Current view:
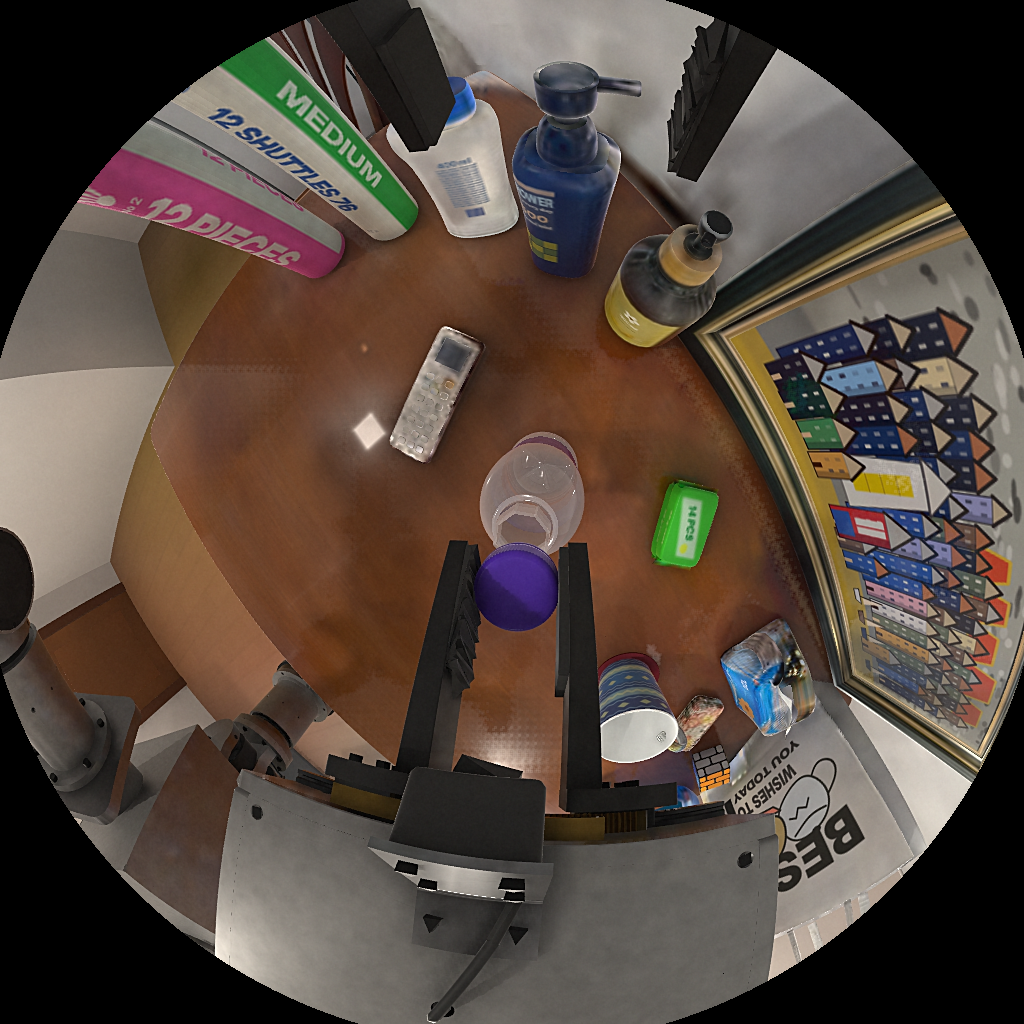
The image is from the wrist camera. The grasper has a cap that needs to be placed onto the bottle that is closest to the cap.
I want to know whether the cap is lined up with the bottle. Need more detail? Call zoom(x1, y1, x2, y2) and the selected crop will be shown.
zoom(430, 460, 590, 620)
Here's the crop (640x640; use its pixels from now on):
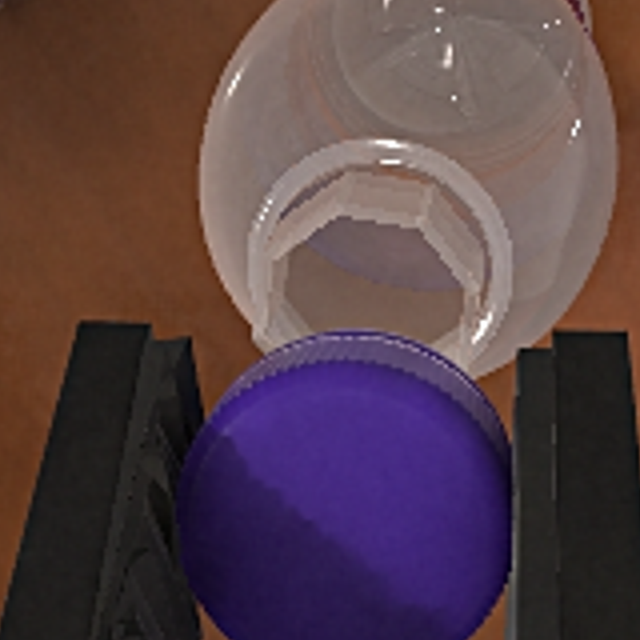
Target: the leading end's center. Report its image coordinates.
(357, 479)
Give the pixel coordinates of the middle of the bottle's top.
(364, 315)
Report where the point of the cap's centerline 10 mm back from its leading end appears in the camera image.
(349, 511)
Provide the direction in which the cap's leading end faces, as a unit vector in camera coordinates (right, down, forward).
[0.09, -0.10, 0.99]
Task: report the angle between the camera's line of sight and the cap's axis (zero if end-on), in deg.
17
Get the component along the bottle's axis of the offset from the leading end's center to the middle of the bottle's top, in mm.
18.0
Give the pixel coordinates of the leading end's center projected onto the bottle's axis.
(344, 380)
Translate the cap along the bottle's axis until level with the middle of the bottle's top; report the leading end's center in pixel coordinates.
(375, 405)
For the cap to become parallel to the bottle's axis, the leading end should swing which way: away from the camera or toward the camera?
toward
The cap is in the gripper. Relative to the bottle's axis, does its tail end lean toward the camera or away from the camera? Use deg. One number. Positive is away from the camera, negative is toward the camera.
-10
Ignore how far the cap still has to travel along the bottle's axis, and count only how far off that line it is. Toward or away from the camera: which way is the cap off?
Away from the camera
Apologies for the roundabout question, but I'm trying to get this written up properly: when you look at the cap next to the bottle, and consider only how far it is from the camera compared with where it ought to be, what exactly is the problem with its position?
It's too far from the camera
